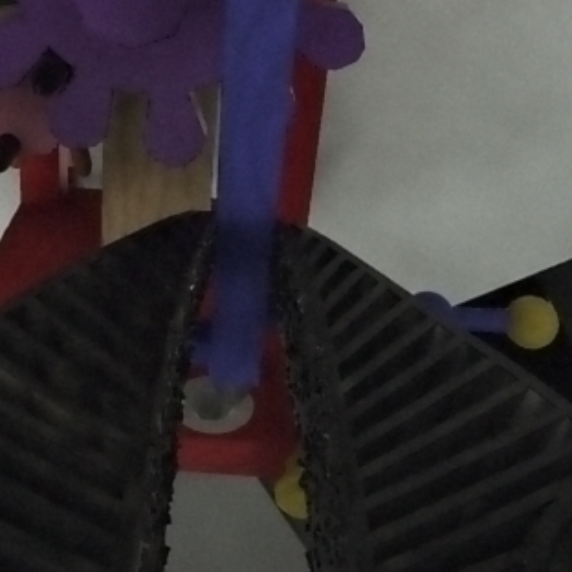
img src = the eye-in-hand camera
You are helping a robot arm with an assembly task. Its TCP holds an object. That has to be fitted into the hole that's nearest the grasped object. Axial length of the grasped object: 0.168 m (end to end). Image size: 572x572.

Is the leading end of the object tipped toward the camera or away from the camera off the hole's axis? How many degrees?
Away, 14°
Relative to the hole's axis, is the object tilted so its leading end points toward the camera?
No
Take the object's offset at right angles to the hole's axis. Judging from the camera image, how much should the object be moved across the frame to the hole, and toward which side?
3.3 mm toward the left
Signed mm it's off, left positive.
-3.3 mm
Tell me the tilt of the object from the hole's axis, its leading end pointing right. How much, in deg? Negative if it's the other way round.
+1
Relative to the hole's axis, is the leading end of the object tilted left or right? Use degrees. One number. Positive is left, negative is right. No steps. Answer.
-1
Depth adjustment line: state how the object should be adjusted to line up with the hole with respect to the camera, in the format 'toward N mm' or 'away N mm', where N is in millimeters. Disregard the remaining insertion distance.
away 7.7 mm
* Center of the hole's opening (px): (212, 404)
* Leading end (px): (232, 394)
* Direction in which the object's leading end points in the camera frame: [-0.06, 0.78, 0.62]
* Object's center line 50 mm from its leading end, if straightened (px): (258, 121)
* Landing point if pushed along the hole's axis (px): (228, 437)
